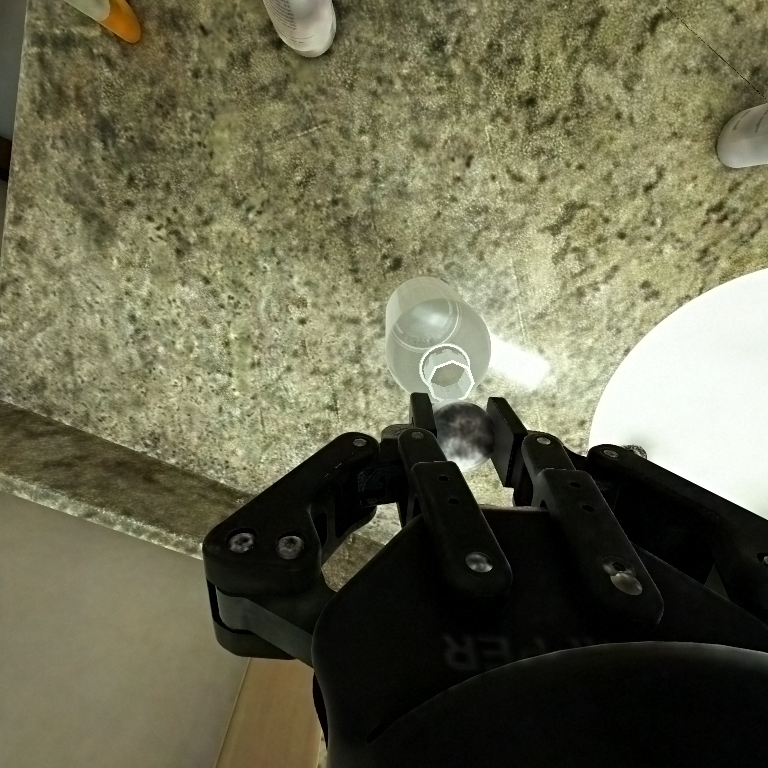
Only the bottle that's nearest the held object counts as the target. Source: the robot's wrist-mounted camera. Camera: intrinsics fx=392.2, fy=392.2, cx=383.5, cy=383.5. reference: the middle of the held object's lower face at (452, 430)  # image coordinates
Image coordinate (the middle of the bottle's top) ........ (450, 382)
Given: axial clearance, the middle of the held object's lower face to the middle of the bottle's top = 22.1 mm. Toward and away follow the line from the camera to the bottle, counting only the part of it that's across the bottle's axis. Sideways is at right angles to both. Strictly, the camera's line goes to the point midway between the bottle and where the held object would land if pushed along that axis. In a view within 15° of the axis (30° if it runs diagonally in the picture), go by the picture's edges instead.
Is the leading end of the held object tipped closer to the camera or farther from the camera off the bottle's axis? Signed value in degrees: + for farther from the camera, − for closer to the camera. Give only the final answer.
19

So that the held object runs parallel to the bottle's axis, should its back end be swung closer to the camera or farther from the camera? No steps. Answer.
farther

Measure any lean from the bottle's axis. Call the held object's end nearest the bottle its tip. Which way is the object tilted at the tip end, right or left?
Left

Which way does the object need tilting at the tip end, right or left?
Right

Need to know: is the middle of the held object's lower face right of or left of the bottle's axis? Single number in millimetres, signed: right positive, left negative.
-6.7

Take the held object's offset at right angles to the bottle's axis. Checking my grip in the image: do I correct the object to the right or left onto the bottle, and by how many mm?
Right, 6.7 mm

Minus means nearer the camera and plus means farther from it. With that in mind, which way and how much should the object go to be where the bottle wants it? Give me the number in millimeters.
-12.8 mm

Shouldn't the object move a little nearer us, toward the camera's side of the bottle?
Yes

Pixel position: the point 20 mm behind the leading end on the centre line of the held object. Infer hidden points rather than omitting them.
(461, 437)

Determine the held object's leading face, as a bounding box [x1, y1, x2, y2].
[420, 398, 484, 462]

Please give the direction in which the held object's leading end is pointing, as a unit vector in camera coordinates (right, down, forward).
[0.00, -0.01, 1.00]

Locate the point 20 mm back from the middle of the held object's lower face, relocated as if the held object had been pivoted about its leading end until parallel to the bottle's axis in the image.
(460, 454)

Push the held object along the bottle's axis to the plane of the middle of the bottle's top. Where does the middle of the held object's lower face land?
(445, 409)
